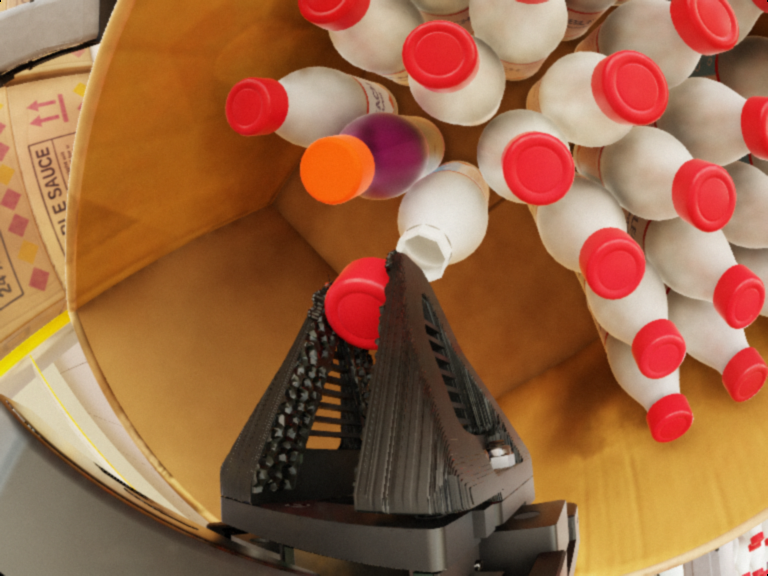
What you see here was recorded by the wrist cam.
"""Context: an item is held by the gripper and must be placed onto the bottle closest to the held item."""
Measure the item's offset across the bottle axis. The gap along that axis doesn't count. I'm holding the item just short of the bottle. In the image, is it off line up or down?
down
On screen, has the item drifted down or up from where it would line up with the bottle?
Down
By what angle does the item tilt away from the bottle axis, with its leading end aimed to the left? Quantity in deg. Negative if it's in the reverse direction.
+1.7
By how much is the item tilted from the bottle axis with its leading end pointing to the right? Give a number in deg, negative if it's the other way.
-1.7
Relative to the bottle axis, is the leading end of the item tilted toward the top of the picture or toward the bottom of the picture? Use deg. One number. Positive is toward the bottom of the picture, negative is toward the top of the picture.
-2.4
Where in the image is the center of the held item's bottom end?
(376, 295)
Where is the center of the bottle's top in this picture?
(420, 258)
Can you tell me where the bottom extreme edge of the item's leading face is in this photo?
(377, 327)
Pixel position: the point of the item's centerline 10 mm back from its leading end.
(367, 310)
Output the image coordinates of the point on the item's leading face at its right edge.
(417, 300)
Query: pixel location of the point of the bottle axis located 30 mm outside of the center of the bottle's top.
(401, 291)
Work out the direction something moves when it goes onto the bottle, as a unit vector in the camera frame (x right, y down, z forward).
[0.31, -0.45, 0.84]
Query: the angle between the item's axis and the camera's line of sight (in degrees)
36.1°
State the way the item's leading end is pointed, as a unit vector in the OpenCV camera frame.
[0.28, -0.49, 0.83]
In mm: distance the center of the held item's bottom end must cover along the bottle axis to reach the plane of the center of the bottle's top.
30.1 mm
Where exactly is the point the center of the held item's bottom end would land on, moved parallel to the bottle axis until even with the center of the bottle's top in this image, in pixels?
(399, 262)
